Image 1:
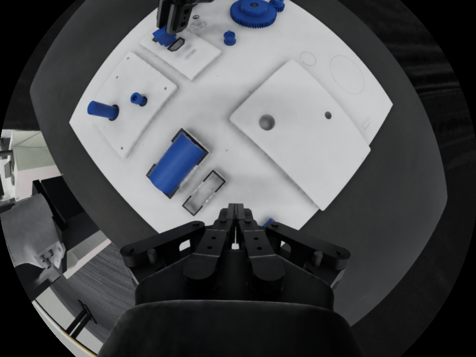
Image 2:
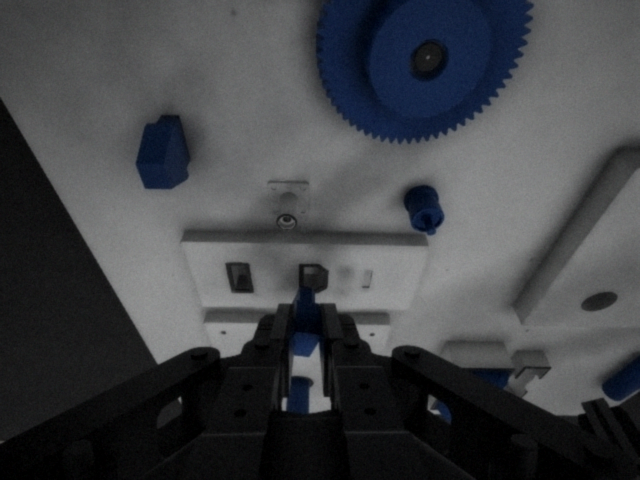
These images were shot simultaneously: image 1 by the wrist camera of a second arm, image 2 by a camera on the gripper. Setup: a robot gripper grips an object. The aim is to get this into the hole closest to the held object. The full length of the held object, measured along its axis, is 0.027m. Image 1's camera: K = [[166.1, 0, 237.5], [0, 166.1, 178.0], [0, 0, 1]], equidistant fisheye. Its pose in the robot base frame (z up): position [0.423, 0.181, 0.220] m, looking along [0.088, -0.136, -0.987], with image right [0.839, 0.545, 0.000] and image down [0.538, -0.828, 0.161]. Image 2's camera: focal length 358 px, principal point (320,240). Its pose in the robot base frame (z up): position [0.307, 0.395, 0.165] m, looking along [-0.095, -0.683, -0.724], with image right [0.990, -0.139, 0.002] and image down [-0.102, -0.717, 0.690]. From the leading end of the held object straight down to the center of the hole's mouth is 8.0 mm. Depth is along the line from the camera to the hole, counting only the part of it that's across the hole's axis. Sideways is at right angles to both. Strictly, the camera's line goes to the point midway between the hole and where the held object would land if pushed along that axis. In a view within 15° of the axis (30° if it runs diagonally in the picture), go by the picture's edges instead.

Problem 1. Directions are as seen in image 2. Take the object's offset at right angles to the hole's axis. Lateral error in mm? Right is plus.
-4.8 mm
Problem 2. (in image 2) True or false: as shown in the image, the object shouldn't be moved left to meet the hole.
True
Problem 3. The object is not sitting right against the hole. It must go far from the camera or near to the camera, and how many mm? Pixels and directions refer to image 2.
Near to the camera, by 3.8 mm.
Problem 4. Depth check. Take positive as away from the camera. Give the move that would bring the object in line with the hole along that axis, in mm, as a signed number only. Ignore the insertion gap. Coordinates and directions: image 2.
-3.8
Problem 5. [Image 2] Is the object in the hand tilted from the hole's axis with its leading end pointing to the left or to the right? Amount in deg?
Left, 1°
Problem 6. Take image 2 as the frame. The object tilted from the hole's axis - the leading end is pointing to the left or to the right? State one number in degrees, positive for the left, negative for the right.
1
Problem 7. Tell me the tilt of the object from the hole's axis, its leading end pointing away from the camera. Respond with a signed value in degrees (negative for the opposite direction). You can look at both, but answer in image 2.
-2
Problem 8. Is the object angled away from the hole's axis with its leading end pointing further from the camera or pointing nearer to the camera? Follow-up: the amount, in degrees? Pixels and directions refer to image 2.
Nearer, 2°
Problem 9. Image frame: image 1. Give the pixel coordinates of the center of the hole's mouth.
(176,44)
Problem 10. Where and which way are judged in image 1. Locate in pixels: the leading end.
(170,42)
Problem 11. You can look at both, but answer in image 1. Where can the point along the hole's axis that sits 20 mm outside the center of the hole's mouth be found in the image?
(171,36)
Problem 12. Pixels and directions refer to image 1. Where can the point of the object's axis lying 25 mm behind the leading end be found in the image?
(162,31)
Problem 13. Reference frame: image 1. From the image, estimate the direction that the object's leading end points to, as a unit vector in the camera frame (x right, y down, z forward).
[0.01, -0.20, 0.98]
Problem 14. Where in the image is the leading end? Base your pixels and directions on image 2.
(303,296)
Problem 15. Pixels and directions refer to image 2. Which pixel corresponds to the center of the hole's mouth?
(313,279)
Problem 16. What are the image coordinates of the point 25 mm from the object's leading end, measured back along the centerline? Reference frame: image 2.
(302,342)
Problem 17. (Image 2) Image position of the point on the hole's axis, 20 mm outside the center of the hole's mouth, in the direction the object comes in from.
(312,312)
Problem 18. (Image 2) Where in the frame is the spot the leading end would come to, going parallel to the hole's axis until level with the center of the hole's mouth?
(303,284)
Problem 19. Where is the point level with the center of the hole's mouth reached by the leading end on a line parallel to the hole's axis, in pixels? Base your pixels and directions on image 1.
(172,45)
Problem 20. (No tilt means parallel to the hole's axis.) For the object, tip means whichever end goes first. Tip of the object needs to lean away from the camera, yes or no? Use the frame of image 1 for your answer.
No
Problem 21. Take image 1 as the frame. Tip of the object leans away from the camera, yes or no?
Yes
